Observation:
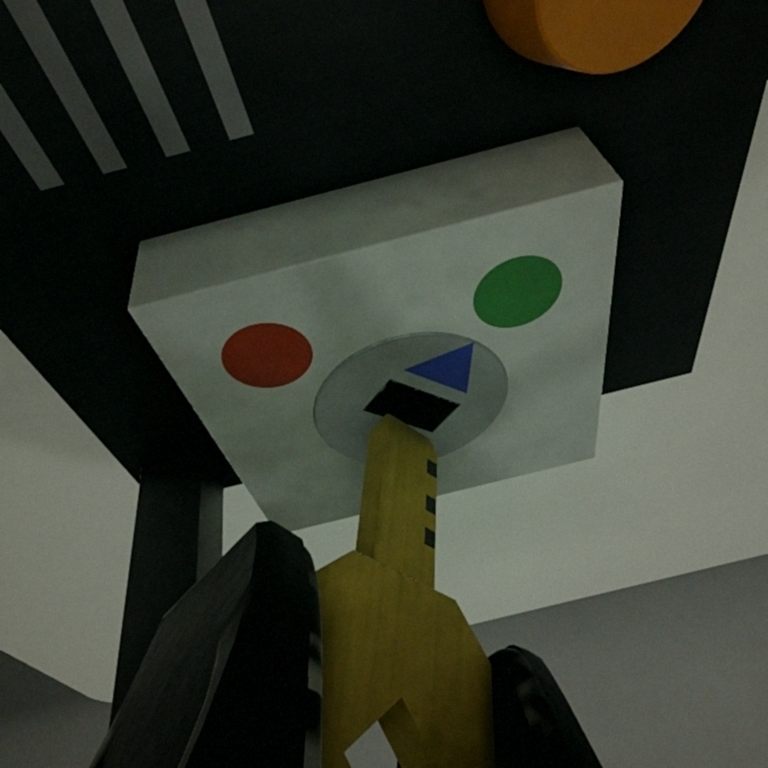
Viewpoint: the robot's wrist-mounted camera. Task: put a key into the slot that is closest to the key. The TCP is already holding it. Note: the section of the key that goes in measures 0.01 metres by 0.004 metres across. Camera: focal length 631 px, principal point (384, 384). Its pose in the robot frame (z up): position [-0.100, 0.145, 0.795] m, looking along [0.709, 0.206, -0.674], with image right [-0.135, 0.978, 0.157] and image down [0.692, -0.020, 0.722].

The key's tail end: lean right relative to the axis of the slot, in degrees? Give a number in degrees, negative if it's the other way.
-13
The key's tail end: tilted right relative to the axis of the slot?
No
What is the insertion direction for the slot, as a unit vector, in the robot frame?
[0.00, 0.00, -1.00]
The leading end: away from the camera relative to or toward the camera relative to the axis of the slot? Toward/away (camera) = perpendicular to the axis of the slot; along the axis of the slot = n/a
Toward
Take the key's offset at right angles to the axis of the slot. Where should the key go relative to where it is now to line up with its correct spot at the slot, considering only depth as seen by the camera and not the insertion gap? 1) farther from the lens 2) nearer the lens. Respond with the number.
1
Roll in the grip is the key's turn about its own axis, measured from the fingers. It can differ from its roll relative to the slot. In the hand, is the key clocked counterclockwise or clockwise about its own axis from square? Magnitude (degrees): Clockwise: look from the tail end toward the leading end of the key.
Clockwise, 1°
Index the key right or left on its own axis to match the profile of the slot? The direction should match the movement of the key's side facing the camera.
Left
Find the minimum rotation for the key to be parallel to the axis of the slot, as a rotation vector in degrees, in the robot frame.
[-13, 0, 0]
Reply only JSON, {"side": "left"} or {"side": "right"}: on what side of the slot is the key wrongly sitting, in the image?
{"side": "left"}
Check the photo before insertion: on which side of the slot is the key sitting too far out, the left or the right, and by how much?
The left, 2 mm
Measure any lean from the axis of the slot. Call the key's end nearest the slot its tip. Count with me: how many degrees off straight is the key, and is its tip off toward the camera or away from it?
4 degrees, away from the camera.
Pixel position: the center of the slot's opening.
(412, 407)
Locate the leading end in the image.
(404, 428)
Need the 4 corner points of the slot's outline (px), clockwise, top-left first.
(391, 383), (454, 405), (431, 428), (368, 408)
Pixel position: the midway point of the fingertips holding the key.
(355, 658)
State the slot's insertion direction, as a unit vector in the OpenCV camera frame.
[-0.16, -0.72, 0.67]
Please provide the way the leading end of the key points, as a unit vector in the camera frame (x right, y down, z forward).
[0.08, -0.71, 0.70]
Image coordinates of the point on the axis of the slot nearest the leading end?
(417, 429)
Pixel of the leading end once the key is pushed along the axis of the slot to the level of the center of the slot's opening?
(399, 406)
